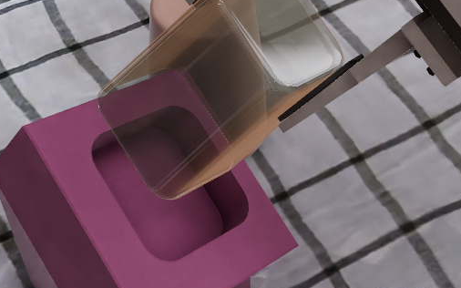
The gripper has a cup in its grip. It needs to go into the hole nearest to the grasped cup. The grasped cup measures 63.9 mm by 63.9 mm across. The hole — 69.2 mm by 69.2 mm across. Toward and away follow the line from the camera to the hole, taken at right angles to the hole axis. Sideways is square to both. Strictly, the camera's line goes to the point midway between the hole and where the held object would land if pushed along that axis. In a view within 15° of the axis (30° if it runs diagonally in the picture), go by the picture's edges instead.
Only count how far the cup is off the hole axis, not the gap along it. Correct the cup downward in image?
Yes

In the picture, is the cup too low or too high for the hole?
It's too high in the picture.

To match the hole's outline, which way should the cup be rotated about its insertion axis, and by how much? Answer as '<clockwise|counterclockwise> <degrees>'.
clockwise 1.7

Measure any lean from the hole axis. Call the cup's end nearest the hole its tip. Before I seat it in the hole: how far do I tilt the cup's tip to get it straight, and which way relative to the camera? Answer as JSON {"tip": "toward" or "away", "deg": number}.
{"tip": "away", "deg": 4.0}

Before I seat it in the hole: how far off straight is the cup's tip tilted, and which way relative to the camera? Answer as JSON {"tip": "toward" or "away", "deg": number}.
{"tip": "toward", "deg": 4.0}

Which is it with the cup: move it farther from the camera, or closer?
Move it closer to the camera, 15.6 mm.
